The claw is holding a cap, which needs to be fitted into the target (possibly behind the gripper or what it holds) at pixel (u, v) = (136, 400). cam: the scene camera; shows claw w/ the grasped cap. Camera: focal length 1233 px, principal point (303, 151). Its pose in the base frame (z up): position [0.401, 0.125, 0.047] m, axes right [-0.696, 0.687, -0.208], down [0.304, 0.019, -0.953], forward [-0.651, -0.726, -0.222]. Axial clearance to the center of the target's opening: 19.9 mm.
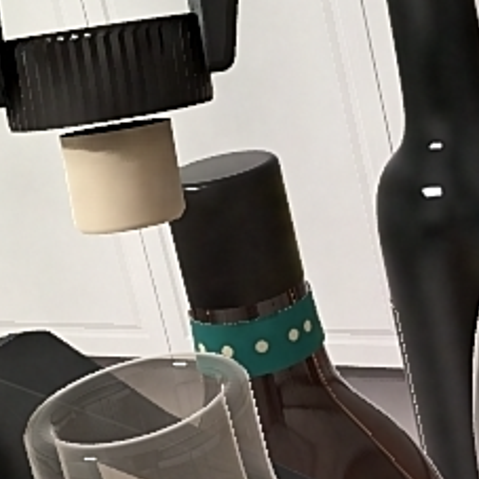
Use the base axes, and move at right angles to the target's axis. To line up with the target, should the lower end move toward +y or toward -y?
+y
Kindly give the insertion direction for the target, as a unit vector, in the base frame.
[0.00, 0.00, -1.00]
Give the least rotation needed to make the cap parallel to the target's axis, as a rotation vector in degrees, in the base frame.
[-2, 7, 0]
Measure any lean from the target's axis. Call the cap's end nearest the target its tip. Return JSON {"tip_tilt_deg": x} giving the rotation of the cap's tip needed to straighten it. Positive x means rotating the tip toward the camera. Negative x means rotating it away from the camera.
{"tip_tilt_deg": -6}
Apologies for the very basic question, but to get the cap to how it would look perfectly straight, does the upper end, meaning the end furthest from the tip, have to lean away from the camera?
No
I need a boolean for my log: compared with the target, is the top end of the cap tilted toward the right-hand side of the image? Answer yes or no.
yes
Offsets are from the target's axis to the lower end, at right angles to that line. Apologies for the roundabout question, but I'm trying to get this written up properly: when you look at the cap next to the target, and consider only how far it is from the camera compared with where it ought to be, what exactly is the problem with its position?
It's too far from the camera
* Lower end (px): (131, 222)
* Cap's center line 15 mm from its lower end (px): (113, 116)
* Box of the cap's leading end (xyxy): [76, 210, 186, 235]
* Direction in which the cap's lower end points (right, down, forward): [0.15, 0.98, 0.11]
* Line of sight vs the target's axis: 68 deg
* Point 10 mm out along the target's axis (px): (117, 329)
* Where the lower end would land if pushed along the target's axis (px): (164, 354)
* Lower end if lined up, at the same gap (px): (99, 258)
